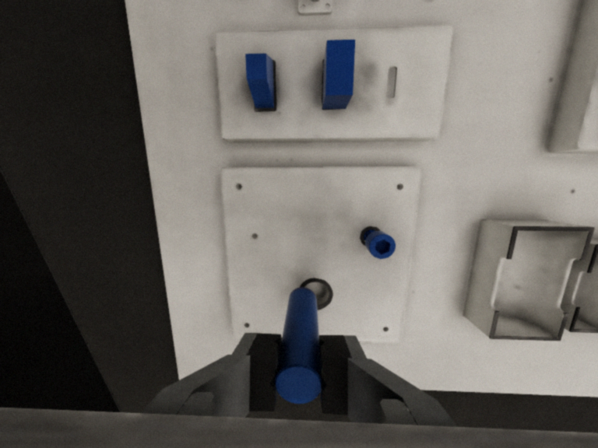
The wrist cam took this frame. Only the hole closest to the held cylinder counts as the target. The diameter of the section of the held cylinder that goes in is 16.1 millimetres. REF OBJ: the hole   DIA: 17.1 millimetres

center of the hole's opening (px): (315, 294)
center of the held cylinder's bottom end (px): (302, 299)
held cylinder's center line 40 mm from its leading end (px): (299, 358)
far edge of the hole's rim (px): (315, 306)
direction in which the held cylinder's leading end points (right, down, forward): [0.05, -0.19, 0.98]
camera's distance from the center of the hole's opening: 13.3 cm
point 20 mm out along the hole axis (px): (317, 315)
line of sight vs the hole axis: 31 degrees
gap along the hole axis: 9.8 mm
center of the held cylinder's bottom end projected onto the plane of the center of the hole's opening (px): (303, 290)
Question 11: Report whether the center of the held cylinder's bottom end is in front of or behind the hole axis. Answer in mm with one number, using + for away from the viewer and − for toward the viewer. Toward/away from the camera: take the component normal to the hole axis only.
-2.7
